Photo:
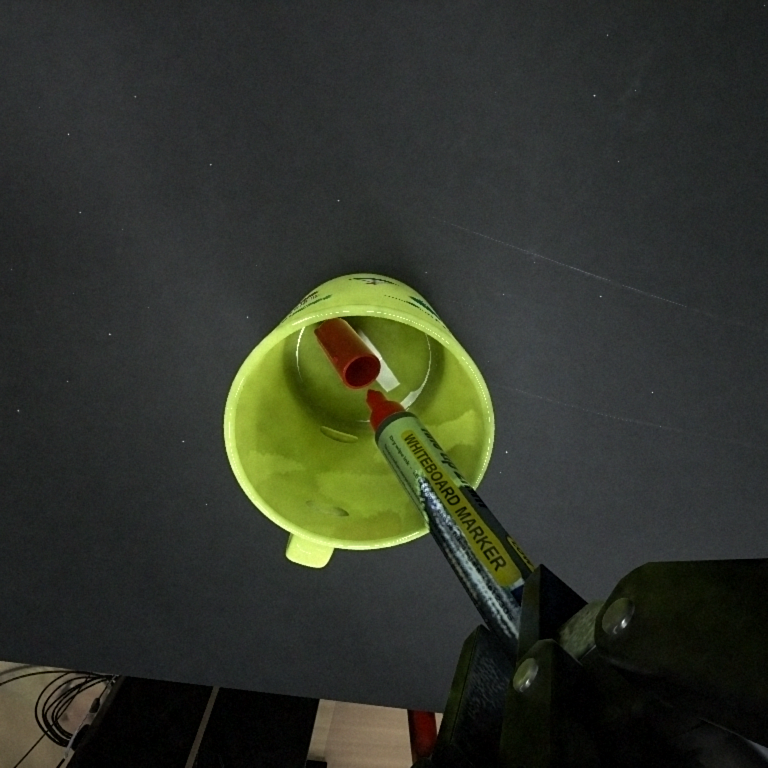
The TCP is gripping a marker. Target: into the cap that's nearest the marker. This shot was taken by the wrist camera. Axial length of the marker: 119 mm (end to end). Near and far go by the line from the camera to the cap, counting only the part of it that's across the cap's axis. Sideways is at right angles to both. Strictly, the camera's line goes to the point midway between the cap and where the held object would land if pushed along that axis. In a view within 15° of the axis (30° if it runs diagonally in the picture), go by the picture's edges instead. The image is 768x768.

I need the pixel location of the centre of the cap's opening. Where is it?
(361, 371)
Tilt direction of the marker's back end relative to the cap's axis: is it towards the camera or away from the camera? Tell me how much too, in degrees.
Towards, 4.2°
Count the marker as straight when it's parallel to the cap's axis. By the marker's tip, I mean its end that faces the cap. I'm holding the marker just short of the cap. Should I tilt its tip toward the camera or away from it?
Toward the camera.
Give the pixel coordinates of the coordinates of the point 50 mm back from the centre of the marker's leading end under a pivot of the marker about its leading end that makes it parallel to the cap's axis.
(433, 477)
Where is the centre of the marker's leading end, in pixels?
(369, 390)
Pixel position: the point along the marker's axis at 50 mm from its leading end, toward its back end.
(427, 474)
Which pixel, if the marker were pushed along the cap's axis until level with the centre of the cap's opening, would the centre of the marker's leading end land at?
(358, 375)
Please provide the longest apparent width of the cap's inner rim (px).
36 px
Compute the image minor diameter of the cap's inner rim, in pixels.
26 px
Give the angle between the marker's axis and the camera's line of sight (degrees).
41.2°
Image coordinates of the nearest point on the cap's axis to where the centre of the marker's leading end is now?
(372, 386)
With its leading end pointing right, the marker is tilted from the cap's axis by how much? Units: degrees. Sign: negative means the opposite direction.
1.0
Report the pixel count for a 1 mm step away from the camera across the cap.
1.7
